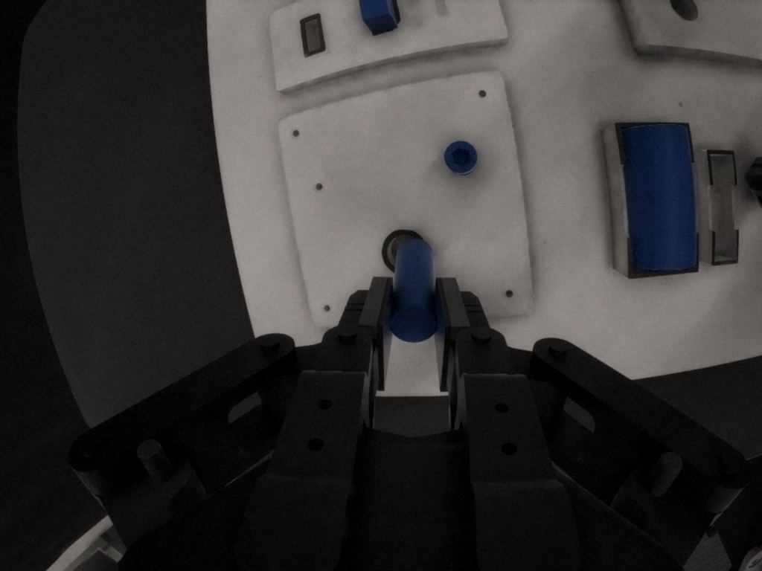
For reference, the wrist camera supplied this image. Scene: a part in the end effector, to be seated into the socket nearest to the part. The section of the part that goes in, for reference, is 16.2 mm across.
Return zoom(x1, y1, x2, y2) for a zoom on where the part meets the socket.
zoom(330, 210, 470, 350)
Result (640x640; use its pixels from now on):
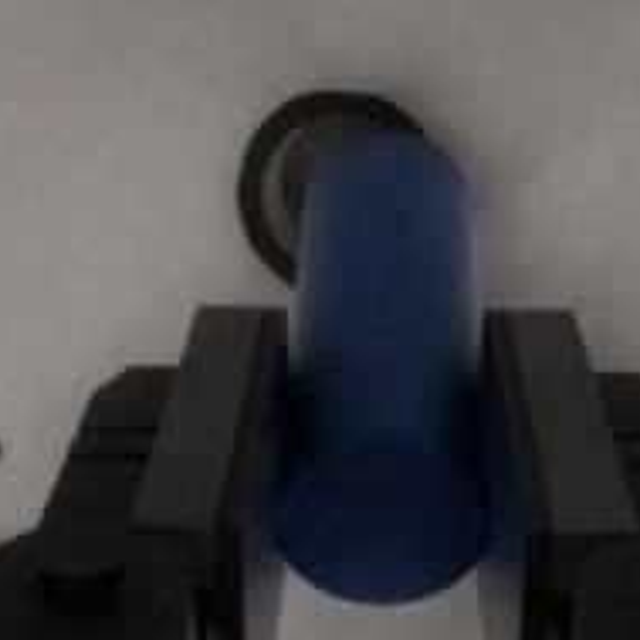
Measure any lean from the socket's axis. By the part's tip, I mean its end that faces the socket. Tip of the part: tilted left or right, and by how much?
Left by 10°
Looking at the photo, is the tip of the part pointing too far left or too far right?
It's pointing too far left.
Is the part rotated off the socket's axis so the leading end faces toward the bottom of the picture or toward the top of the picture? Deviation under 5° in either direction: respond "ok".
Up
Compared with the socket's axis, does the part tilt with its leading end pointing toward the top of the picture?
Yes
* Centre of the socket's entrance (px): (343, 198)
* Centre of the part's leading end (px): (388, 203)
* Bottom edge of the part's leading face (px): (386, 275)
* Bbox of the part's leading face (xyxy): [306, 128, 470, 275]
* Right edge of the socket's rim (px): (427, 203)
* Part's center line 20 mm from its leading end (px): (386, 309)
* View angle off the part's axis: 27°
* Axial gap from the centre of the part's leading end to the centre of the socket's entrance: 4.1 mm
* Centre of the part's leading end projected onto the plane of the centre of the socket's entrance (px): (395, 196)
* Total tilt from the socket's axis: 20°
